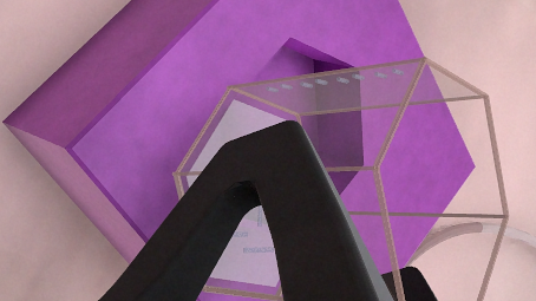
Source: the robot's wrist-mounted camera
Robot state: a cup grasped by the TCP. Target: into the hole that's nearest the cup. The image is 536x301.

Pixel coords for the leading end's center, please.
(251, 195)
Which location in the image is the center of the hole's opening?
(297, 142)
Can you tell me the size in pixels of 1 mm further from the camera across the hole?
3.3
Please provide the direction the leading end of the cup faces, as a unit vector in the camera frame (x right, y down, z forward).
[-0.83, 0.06, 0.55]
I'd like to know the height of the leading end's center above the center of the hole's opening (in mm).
7.1 mm
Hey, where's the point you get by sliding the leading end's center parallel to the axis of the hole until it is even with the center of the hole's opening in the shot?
(228, 186)
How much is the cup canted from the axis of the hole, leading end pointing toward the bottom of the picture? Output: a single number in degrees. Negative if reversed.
16
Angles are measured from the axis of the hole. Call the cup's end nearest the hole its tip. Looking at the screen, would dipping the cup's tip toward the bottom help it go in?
No
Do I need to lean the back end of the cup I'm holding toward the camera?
Yes.
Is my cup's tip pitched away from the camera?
No.
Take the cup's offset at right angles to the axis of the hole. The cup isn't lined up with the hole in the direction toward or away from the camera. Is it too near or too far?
Too near
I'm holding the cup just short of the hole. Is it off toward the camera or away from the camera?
It's off toward the camera.
